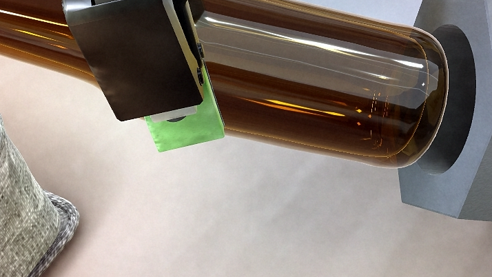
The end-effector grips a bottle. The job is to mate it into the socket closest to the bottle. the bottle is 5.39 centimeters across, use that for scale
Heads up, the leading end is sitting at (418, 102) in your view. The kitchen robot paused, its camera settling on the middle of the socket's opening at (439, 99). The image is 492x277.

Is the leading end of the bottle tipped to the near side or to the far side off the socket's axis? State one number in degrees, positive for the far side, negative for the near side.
1
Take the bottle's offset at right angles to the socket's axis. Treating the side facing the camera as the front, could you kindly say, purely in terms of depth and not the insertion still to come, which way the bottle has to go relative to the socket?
Toward the front
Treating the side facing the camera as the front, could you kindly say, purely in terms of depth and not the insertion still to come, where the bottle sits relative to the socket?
Behind it
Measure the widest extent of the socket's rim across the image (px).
152 px
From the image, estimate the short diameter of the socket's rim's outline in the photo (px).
67 px
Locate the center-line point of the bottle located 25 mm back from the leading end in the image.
(358, 89)
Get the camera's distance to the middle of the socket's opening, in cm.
50.7 cm
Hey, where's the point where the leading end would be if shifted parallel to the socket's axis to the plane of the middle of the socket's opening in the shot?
(430, 103)
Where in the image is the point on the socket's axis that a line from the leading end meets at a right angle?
(427, 98)
